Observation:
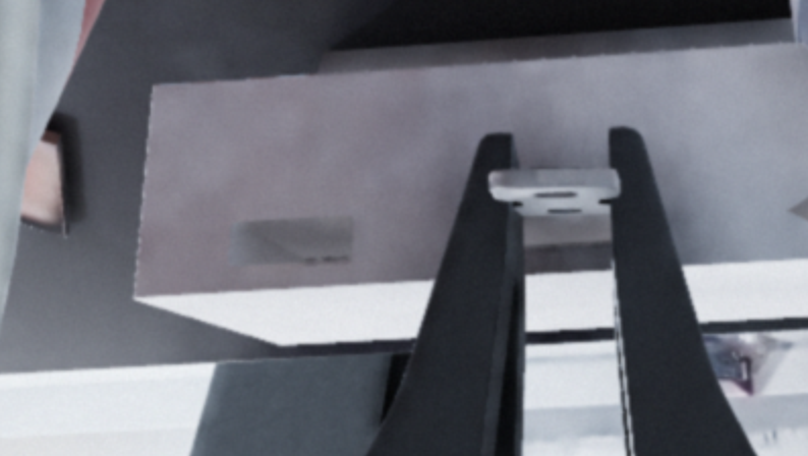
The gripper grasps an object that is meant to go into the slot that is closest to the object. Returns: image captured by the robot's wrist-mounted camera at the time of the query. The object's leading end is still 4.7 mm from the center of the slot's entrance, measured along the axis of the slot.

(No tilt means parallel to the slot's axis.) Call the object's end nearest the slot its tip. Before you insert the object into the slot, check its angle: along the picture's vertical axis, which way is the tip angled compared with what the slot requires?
Up
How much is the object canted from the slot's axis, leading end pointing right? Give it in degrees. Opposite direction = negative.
-8
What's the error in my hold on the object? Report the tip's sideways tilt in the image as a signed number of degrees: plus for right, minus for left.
-8°
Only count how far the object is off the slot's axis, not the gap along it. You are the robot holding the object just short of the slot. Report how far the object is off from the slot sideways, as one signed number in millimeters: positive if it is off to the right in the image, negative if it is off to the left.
+3.2 mm
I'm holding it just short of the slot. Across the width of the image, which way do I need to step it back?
To the left.
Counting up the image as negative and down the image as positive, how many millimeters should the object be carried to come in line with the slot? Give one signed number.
+1.0 mm
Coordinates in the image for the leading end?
[566, 207]
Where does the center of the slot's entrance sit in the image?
[547, 225]
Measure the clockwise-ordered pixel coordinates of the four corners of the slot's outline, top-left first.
[483, 206], [610, 199], [611, 244], [483, 251]
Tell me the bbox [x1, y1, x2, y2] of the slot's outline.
[483, 199, 611, 251]
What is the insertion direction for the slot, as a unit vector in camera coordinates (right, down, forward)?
[0.08, 0.28, 0.96]
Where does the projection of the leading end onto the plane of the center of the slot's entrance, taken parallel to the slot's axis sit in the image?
[573, 217]
